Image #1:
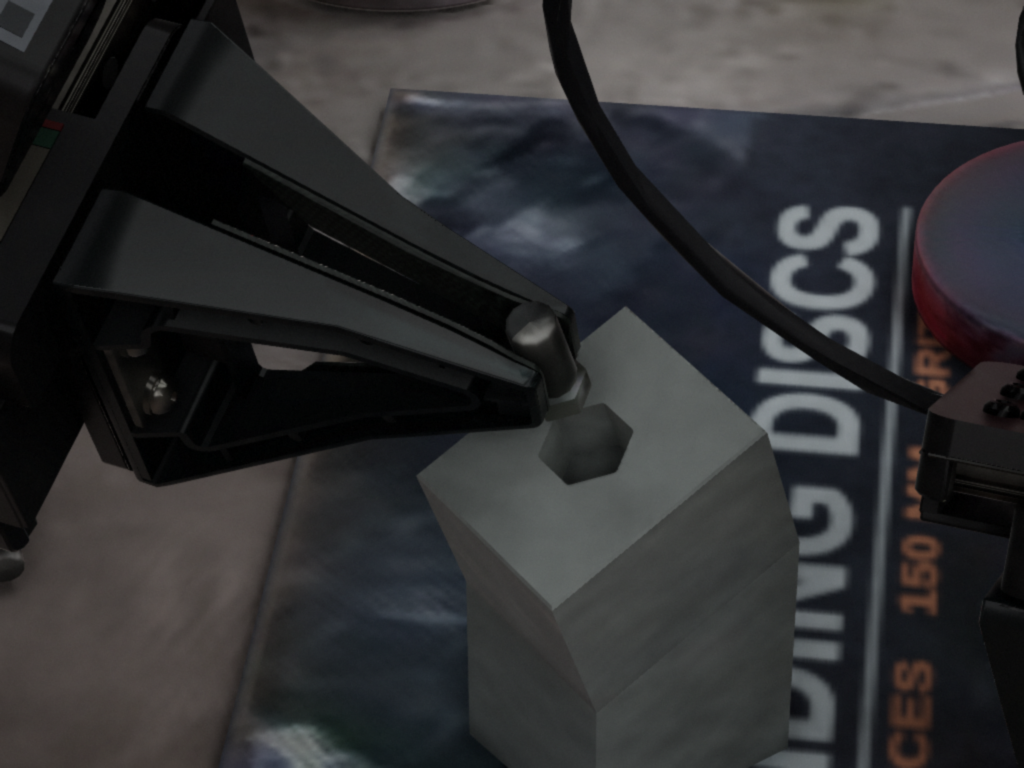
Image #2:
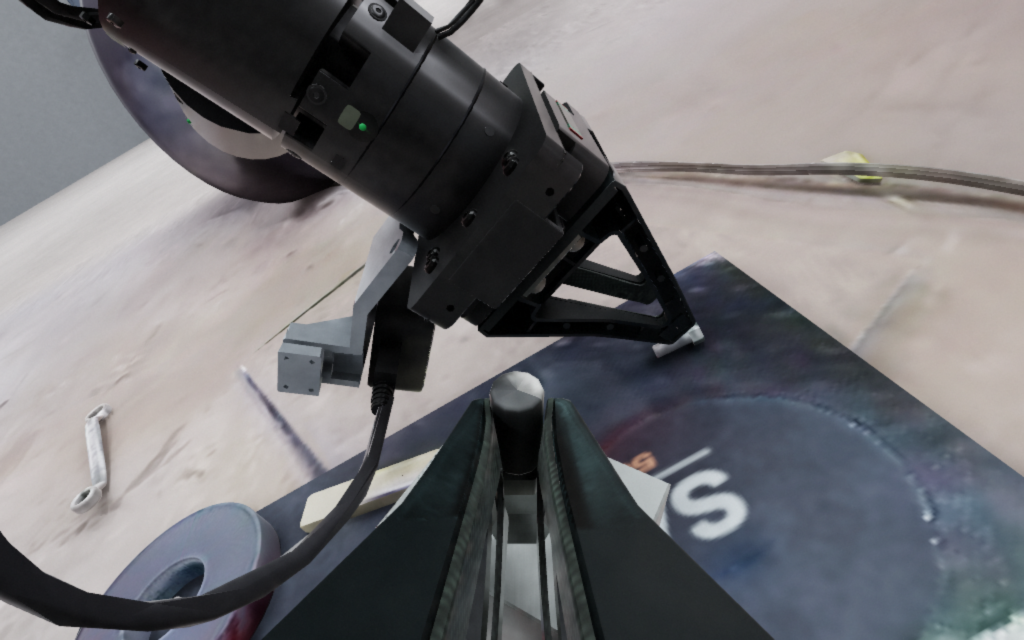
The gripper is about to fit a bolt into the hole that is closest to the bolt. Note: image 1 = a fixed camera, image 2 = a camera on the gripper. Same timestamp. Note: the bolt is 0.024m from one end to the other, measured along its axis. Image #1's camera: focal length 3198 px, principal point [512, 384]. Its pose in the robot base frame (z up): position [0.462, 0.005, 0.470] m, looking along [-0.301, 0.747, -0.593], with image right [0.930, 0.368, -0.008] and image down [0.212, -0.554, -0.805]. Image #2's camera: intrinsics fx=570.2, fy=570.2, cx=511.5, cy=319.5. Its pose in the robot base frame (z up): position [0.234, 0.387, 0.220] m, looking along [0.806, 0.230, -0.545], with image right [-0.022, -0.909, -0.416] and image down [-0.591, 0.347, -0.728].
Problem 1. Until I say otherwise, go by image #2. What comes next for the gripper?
It's lined up and straight, so guide it straight in.
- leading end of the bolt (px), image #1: [560, 396]
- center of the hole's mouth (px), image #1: [585, 443]
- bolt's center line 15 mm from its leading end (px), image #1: [540, 350]
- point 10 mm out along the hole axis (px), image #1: [574, 413]
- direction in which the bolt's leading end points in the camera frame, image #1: [0.24, 0.52, 0.82]
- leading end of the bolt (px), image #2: [517, 474]
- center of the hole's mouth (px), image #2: [519, 509]
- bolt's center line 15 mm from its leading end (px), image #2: [518, 424]
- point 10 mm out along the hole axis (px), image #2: [518, 482]
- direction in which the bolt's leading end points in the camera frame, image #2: [0.00, 0.75, 0.66]
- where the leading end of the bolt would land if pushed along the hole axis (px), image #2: [519, 516]
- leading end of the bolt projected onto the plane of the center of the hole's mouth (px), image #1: [578, 441]

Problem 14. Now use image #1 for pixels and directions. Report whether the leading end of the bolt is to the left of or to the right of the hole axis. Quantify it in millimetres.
1.1 mm left

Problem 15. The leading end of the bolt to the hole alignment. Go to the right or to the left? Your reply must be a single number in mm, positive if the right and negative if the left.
+1.1
